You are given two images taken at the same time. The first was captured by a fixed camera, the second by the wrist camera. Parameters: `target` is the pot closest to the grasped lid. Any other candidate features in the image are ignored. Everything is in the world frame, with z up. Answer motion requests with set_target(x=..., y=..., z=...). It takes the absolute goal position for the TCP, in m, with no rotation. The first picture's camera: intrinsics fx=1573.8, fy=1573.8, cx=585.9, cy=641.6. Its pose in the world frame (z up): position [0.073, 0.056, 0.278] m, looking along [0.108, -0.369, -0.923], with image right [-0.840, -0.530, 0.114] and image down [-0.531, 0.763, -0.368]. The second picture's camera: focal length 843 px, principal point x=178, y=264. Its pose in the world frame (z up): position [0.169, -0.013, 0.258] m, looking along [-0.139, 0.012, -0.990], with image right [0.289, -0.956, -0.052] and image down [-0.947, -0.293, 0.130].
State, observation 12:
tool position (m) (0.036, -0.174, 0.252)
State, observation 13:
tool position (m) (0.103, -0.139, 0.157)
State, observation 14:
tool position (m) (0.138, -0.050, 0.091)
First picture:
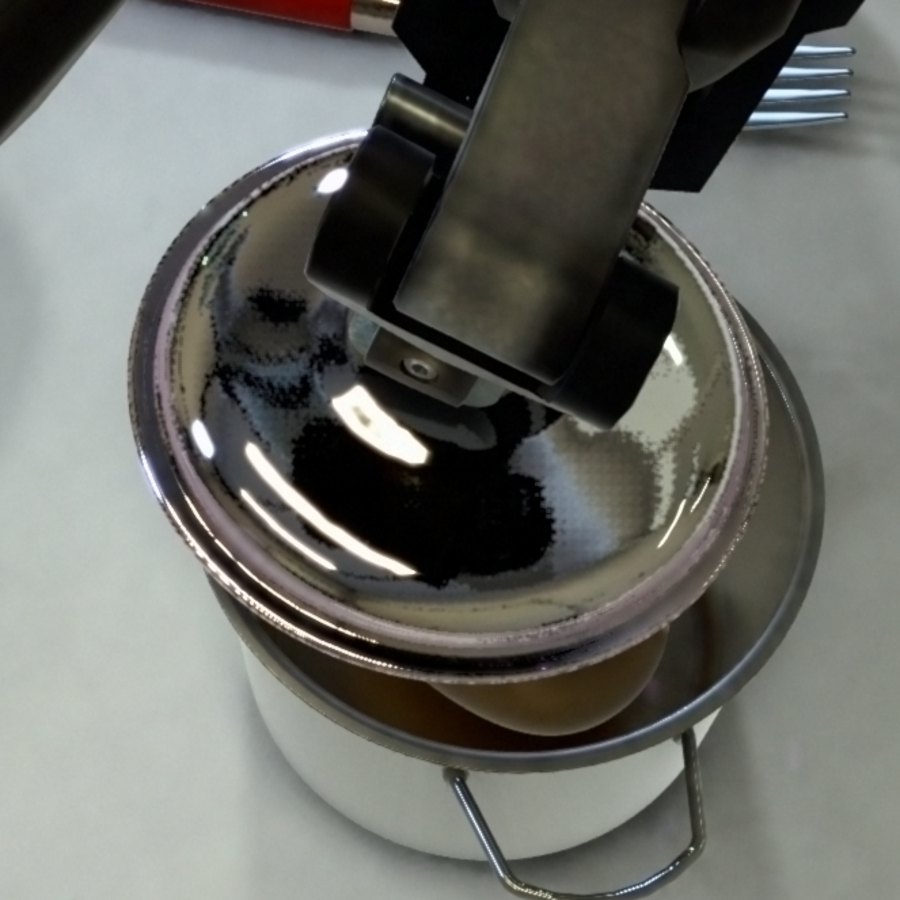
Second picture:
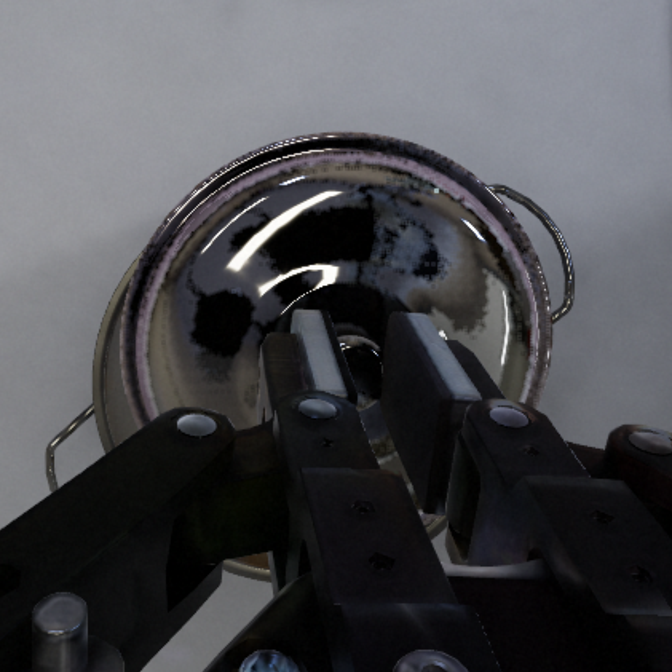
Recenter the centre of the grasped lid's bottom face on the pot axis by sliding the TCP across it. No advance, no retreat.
set_target(x=0.126, y=-0.046, z=0.091)

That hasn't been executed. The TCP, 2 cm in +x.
set_target(x=0.158, y=-0.050, z=0.091)
